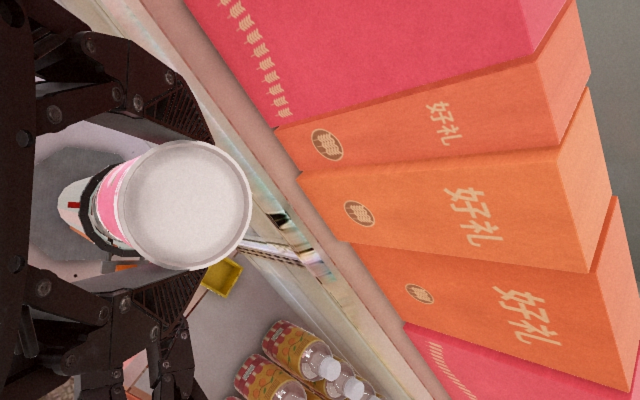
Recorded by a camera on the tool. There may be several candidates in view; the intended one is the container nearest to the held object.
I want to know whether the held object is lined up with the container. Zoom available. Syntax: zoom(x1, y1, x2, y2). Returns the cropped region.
zoom(50, 50, 280, 280)
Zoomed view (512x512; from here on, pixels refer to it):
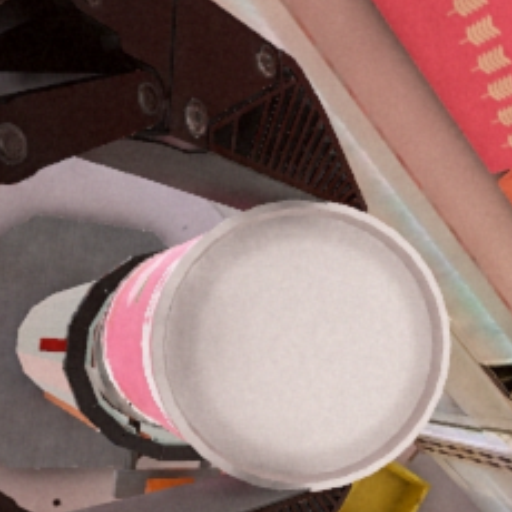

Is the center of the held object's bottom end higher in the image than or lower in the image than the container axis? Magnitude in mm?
Higher, 6.1 mm

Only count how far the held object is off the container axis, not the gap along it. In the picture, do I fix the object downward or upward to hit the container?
Fix it downward in the picture.

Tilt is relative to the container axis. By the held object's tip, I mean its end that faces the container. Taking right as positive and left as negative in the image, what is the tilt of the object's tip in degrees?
3°

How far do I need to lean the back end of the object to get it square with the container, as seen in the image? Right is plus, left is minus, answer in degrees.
3°

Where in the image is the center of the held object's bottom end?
[213, 338]

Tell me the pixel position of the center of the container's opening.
[193, 354]

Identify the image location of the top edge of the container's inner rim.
[193, 263]

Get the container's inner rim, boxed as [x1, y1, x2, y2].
[87, 264, 285, 443]

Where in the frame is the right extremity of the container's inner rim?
[286, 352]

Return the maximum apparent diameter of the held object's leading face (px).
210 px

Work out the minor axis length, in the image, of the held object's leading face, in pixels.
192 px

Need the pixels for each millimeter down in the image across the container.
2.7

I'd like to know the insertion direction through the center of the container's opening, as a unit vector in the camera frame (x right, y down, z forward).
[-0.64, 0.00, 0.77]

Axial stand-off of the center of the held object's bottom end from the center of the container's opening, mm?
Unclear when looking along the axis: roughly 35 to 69 mm. A side view would help.

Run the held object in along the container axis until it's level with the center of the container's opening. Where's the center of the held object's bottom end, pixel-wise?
[180, 337]
